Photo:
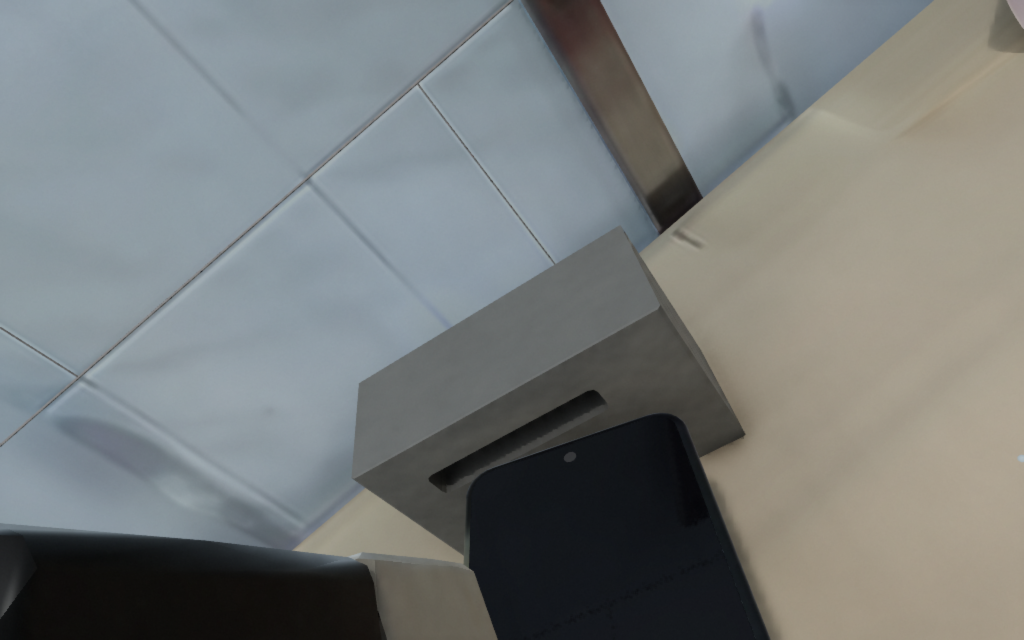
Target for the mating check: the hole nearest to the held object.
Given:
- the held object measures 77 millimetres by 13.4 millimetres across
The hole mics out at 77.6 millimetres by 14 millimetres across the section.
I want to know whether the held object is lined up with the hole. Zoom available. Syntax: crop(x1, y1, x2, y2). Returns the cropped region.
crop(310, 10, 940, 640)
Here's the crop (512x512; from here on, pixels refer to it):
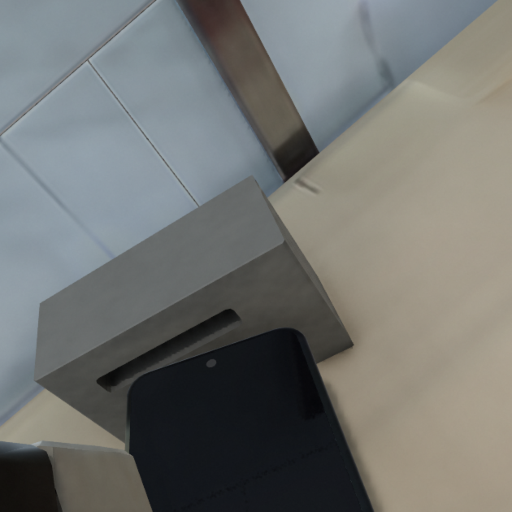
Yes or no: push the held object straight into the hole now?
No. Tilt the held object's tail end 4° to the right and 8° away from the viewer, pivoting on its leading end. Twist it 11° anticlockwise, as seen from its tail end. Shift the held object 20.1 mm to the left and 17.8 mm away from the viewer. Then push it straight in.
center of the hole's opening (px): (167, 352)
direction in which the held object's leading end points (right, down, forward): [-0.03, -0.52, 0.85]
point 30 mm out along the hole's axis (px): (176, 405)
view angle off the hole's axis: 50°
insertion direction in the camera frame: [-0.13, -0.62, 0.77]
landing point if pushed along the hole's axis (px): (204, 318)
